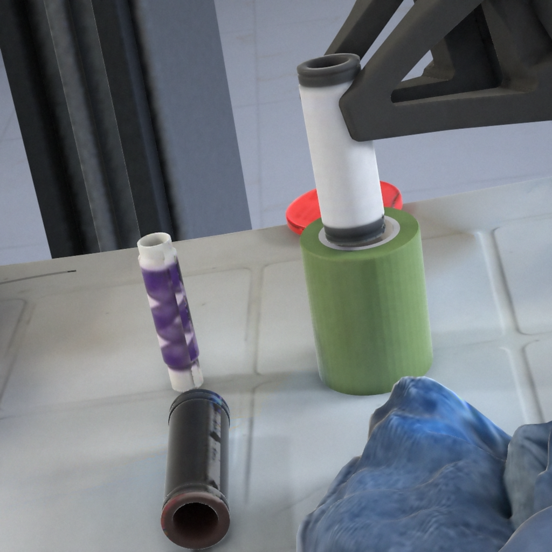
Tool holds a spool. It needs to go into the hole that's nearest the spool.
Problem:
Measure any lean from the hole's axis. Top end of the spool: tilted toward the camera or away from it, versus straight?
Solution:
Away
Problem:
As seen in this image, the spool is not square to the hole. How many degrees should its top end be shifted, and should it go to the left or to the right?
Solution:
2 degrees, to the right
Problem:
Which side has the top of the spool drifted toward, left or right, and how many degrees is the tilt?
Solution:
Left, 2°
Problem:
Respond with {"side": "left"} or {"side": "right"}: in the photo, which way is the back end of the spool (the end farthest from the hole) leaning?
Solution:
{"side": "left"}
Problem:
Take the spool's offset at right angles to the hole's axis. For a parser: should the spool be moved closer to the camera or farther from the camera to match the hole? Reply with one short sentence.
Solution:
It should be moved farther from the camera.
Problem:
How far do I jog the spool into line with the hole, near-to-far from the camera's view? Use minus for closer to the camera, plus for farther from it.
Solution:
+5.5 mm
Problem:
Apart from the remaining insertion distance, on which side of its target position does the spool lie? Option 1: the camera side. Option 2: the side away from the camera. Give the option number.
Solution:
1
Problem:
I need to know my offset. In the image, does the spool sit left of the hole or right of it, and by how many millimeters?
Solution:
Left of it, 1.1 mm
